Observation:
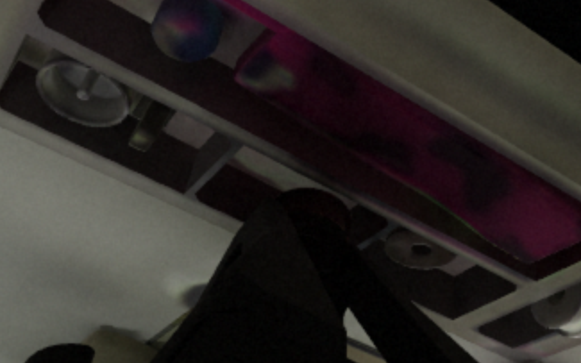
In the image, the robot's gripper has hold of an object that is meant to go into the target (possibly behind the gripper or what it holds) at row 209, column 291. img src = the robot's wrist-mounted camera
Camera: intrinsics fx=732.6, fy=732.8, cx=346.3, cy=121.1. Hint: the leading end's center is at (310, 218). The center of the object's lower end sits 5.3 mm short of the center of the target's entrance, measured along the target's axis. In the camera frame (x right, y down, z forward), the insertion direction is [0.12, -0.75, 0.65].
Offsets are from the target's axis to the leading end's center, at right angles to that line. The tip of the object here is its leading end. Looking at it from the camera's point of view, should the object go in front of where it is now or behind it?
behind
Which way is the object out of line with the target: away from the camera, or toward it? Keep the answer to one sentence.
It is out of line toward the camera.
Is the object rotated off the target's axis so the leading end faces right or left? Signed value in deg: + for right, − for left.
-0.1
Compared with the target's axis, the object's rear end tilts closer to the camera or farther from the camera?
closer
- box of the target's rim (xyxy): [190, 145, 394, 263]
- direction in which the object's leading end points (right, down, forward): [0.09, -0.61, 0.79]
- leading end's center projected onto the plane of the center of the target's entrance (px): (313, 200)
